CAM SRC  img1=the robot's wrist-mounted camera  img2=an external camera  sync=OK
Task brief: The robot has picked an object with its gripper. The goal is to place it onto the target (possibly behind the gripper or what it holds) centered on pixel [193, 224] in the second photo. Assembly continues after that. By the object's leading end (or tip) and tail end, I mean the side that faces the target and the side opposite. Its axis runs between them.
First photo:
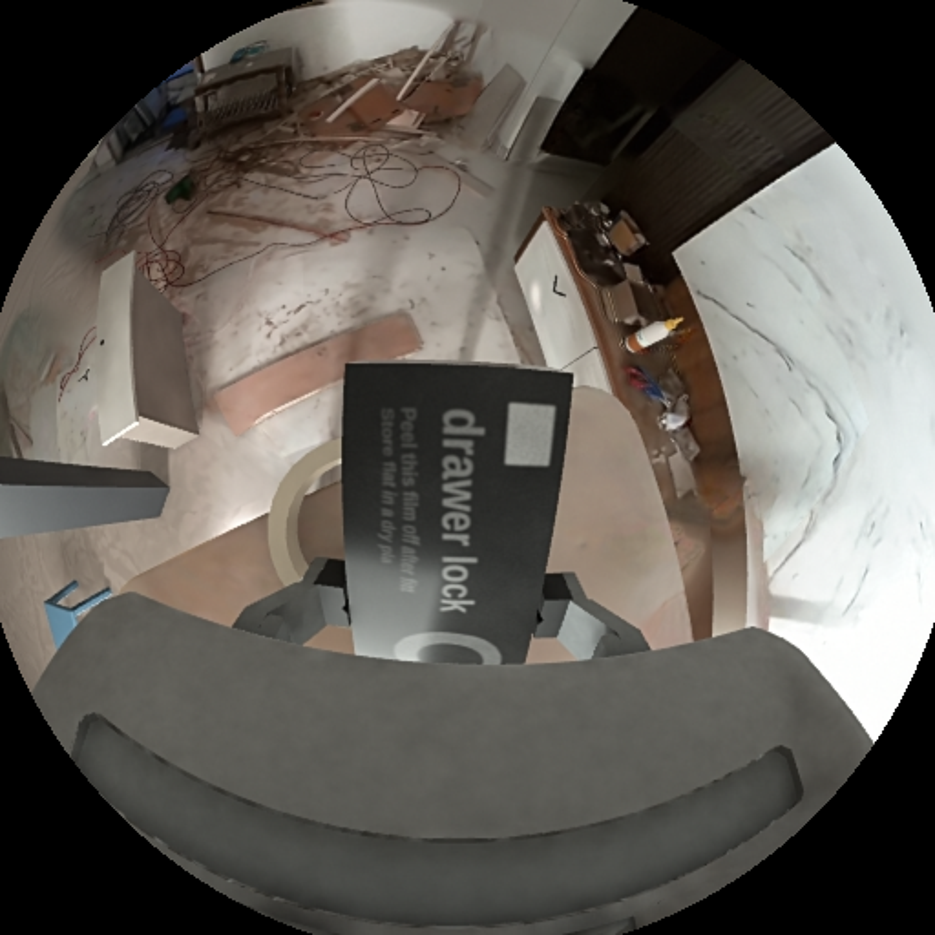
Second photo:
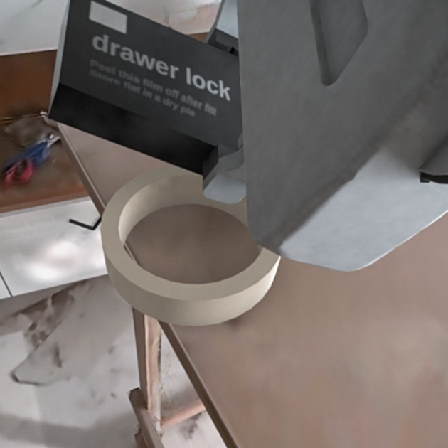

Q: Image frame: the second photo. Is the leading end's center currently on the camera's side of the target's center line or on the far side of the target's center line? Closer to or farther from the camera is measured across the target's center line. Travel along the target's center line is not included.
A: far side
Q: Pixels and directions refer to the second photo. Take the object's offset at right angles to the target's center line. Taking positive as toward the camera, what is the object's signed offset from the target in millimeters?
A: -28.8 mm
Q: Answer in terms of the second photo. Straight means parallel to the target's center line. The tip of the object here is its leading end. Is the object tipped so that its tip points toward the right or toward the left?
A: Its tip points toward the left.
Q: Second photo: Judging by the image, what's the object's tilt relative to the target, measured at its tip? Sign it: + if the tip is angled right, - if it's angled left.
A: -25°
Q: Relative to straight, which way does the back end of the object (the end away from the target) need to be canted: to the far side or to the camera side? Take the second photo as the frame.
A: Far side
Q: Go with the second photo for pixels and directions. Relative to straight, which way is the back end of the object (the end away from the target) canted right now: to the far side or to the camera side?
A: Camera side
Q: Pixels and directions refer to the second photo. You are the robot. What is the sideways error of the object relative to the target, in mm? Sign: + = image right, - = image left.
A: +5.2 mm
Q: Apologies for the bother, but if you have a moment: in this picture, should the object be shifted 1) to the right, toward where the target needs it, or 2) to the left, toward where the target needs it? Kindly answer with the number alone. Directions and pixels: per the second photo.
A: 2
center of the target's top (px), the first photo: (364, 537)
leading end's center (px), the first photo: (438, 574)
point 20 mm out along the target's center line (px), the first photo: (362, 544)
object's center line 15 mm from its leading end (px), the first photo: (437, 602)
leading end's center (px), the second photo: (210, 131)
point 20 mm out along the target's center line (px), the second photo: (194, 195)
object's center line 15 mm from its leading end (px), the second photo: (226, 110)
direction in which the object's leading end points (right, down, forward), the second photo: [-0.46, 0.39, 0.79]
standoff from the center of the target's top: 34.9 mm
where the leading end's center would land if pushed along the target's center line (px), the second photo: (206, 186)
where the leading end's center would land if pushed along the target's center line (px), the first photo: (425, 555)
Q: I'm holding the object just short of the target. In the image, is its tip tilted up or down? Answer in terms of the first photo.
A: Up
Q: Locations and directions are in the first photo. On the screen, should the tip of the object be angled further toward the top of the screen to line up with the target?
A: No
